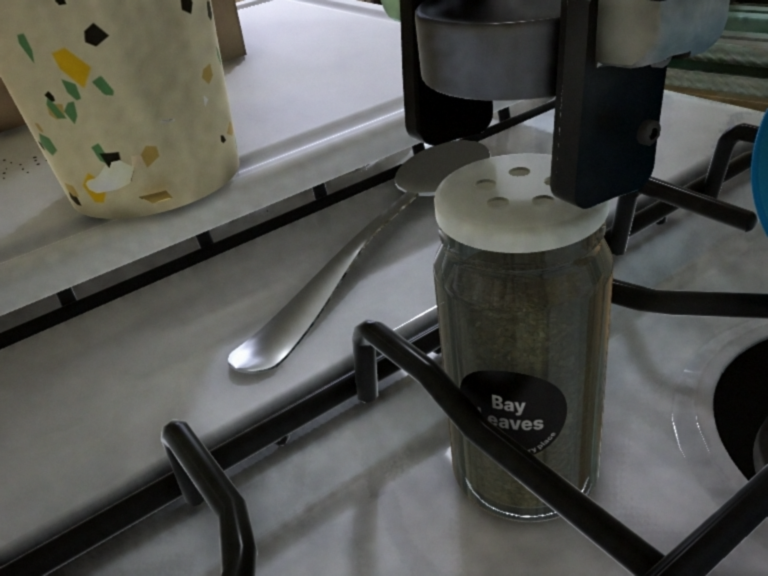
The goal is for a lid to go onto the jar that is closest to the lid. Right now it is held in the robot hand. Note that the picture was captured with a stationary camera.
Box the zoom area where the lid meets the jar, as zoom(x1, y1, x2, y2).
zoom(390, 0, 720, 330)
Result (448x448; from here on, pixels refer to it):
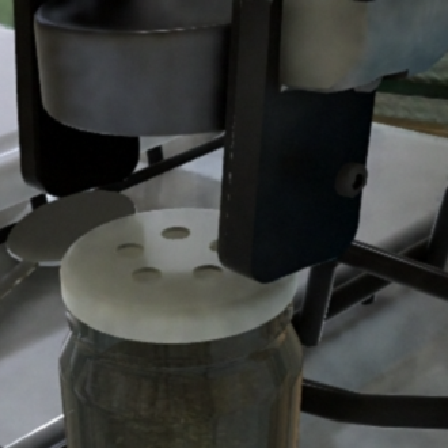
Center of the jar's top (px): x=176, y=254
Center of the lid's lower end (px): x=184, y=88
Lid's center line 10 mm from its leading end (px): x=182, y=21
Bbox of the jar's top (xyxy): [61, 206, 298, 312]
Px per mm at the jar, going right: 6.1
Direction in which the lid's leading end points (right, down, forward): [0.14, 0.83, 0.54]
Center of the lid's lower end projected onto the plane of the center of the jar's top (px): x=187, y=249

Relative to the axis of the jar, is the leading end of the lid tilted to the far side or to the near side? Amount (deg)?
Near side, 1°

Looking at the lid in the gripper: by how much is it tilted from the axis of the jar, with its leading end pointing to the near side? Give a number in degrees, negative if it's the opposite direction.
+1

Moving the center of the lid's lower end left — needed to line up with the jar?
Yes

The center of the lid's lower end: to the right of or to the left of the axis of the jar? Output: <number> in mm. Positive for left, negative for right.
-1.8

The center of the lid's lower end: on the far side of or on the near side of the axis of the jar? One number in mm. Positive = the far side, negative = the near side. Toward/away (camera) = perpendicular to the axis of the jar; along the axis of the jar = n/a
+1.4

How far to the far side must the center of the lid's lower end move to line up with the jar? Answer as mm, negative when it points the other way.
-1.4
